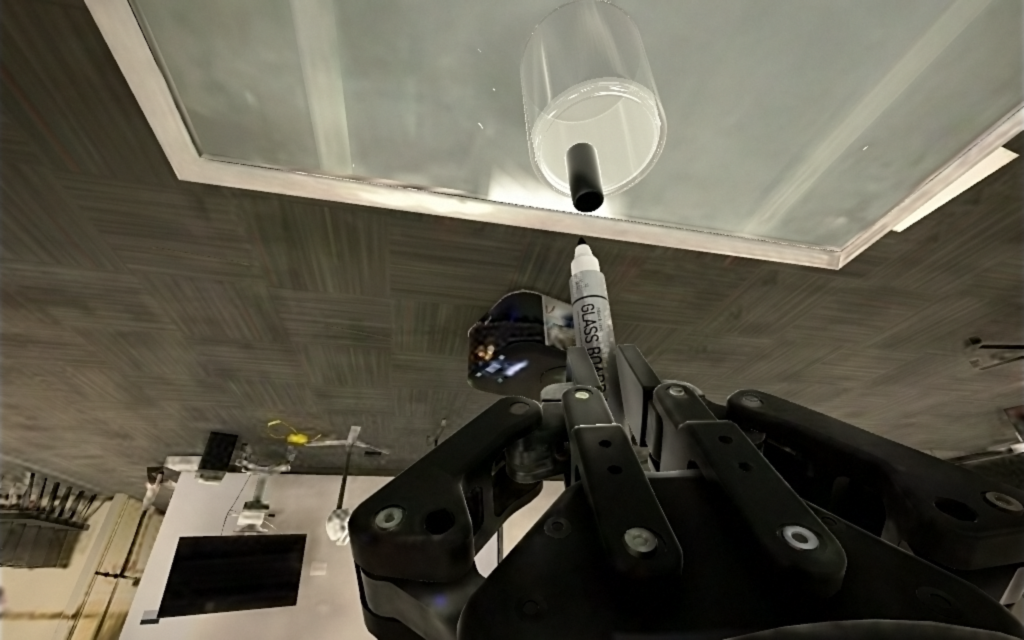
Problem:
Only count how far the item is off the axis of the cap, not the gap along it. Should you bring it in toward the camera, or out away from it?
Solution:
Out away from it
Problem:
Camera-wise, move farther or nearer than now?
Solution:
Farther
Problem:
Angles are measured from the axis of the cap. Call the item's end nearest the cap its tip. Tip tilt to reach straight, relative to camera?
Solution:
2.8° away from the camera.
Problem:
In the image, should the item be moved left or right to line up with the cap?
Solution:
Right
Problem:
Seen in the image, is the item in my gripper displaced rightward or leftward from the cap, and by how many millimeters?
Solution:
Leftward, 6.3 mm
